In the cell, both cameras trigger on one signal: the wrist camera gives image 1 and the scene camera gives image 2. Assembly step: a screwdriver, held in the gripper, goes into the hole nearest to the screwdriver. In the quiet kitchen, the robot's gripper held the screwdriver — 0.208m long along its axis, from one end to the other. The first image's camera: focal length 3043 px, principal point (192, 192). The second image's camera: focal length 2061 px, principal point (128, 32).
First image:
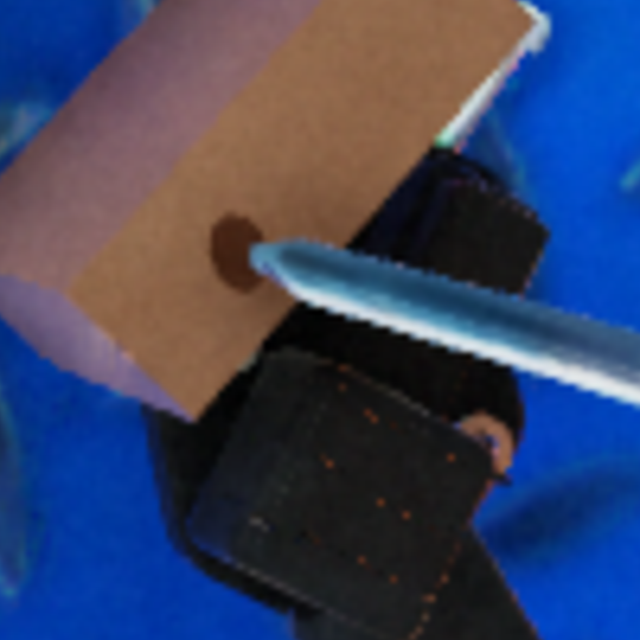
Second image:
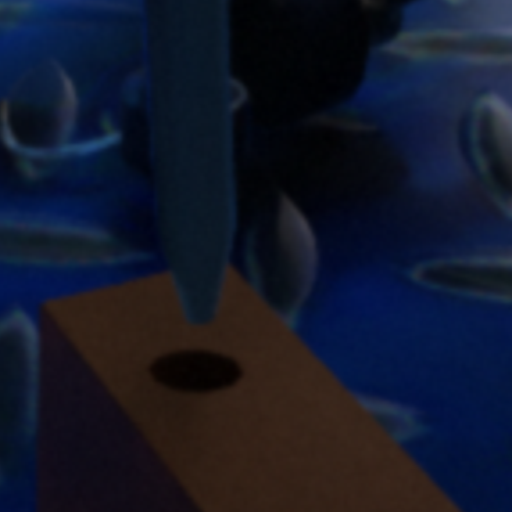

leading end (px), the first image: (259, 256)
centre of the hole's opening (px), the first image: (238, 253)
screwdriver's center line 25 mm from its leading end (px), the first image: (405, 307)
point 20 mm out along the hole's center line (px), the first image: (329, 275)
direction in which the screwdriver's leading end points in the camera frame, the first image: [-0.45, -0.15, 0.88]
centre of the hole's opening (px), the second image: (195, 370)
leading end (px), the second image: (201, 318)
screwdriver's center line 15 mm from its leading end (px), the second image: (189, 157)
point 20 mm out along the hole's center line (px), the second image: (207, 148)
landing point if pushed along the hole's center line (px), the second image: (198, 371)
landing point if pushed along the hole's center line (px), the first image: (238, 250)
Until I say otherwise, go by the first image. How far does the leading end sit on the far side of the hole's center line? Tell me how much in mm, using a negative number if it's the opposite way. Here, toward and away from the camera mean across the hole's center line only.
-0.1
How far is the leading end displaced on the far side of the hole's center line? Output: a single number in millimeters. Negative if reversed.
-0.1
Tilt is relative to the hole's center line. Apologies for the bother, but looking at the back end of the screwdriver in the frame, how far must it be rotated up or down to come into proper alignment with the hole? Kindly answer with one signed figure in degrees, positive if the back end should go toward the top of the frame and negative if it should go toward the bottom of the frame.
+3°
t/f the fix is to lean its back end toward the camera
true
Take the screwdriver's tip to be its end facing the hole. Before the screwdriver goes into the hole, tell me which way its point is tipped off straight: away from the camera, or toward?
Toward
